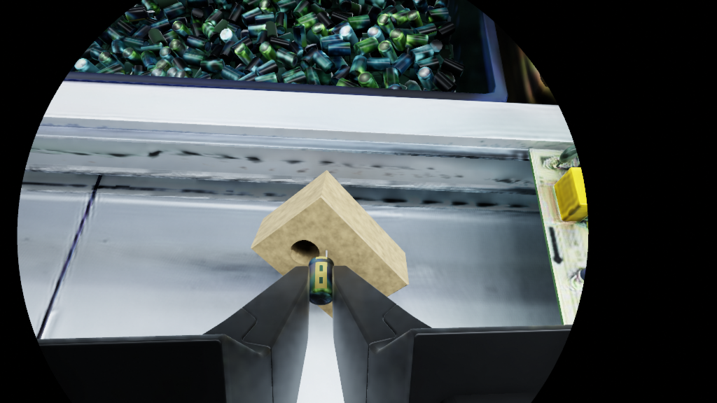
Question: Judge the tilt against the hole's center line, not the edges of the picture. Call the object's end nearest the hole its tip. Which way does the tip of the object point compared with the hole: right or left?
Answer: Left
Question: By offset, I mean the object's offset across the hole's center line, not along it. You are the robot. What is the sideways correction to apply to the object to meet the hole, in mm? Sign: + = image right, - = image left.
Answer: -6 mm
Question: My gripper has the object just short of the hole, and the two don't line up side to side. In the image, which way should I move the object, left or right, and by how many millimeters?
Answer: Left, 6 mm
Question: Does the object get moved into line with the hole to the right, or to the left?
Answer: left
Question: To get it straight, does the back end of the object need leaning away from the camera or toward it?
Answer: Toward the camera
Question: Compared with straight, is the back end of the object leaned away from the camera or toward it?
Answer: Away from the camera
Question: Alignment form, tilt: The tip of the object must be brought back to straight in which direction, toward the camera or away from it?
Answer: The tip must be brought back 10° away from the camera.
